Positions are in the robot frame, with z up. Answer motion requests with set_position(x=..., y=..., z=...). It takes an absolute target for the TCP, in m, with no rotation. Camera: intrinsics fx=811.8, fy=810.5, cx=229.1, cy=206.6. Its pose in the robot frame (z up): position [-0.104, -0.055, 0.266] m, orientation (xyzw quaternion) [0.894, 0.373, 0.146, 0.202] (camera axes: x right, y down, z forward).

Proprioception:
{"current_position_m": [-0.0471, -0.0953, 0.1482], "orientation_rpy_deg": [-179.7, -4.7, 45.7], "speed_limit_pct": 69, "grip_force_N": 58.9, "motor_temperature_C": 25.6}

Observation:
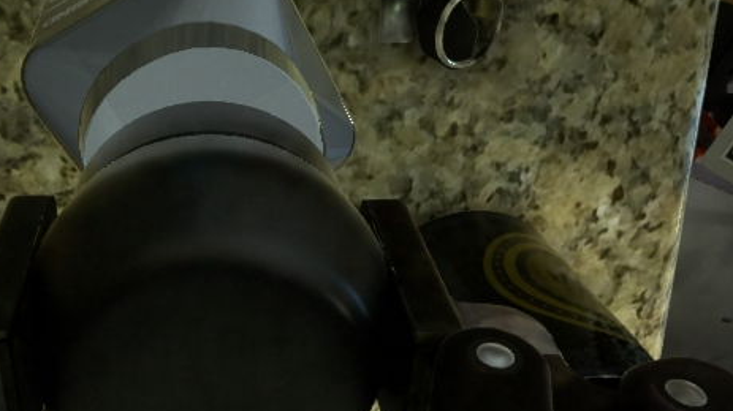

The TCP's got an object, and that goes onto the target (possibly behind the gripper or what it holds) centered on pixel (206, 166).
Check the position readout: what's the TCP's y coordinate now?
-0.0953 m
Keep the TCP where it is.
set_position(x=-0.0471, y=-0.0953, z=0.1482)
